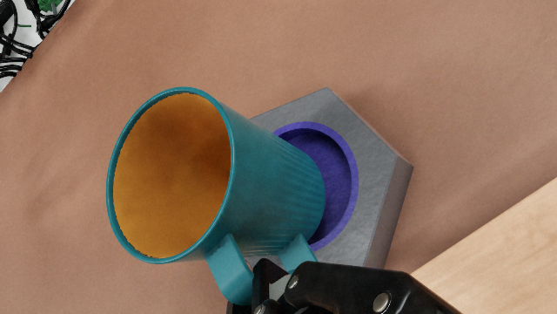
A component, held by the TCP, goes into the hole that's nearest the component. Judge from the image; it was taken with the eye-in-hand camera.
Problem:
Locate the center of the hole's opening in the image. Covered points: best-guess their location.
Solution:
[295, 186]
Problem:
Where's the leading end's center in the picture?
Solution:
[277, 199]
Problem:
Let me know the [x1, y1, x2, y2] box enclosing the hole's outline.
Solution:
[247, 128, 351, 247]
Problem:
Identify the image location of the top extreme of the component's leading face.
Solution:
[292, 148]
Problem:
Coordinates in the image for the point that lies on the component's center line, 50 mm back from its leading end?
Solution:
[228, 187]
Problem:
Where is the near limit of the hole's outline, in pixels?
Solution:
[349, 200]
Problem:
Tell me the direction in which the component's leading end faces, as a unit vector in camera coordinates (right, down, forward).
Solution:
[0.53, 0.21, 0.82]
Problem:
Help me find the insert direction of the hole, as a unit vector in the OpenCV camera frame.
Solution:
[0.53, 0.22, 0.82]
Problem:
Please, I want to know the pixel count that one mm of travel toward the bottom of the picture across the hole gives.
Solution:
1.6
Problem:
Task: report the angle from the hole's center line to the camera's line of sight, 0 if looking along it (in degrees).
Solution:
32 degrees
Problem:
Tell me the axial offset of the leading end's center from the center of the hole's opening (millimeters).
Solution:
0.2 mm
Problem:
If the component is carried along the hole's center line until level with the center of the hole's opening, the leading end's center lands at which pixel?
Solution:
[278, 199]
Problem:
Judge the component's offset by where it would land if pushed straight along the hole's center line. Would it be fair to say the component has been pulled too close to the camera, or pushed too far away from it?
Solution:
pushed
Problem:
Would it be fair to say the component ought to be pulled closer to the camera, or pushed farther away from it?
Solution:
pulled
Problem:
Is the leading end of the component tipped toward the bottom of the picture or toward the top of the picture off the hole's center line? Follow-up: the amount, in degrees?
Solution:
0 degrees
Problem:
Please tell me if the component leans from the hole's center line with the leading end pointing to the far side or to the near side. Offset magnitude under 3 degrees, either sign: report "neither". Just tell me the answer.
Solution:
neither
